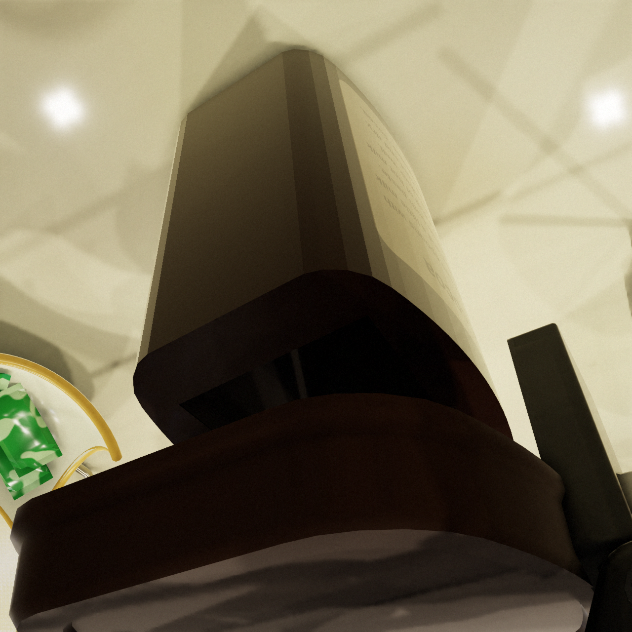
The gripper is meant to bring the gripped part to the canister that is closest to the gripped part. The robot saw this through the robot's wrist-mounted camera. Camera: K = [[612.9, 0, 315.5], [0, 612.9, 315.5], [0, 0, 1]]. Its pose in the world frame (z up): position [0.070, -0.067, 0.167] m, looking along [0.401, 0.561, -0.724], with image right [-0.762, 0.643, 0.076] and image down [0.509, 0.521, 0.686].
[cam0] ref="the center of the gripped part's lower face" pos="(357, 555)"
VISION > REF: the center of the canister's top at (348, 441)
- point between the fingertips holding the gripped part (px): (353, 404)
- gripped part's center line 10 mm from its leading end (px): (366, 623)
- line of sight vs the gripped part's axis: 73.6°
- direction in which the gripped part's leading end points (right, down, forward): [-0.09, -0.78, 0.62]
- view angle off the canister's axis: 55.5°
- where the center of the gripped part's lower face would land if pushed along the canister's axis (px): (337, 396)
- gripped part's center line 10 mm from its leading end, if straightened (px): (366, 620)

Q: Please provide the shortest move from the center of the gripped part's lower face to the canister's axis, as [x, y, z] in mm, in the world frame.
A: [8.0, 14.1, 0.0]

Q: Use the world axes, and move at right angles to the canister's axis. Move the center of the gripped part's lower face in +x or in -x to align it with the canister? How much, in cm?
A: 0.8 cm +x

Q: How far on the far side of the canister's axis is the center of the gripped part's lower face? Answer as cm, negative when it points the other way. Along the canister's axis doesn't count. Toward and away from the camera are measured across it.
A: -1.6

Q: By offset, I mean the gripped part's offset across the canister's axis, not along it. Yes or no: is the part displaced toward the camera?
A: Yes

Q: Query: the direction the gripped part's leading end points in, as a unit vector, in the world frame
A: [-0.08, -0.12, -0.99]

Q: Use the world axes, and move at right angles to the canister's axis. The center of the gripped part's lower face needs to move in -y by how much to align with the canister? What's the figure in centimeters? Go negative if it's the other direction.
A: -1.4

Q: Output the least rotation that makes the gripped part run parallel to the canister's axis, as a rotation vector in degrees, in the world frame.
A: [7, -5, 0]

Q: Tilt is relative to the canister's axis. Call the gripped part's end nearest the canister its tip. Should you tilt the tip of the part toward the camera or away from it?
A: away

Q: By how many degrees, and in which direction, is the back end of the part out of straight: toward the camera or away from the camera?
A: 8.3°, away from the camera
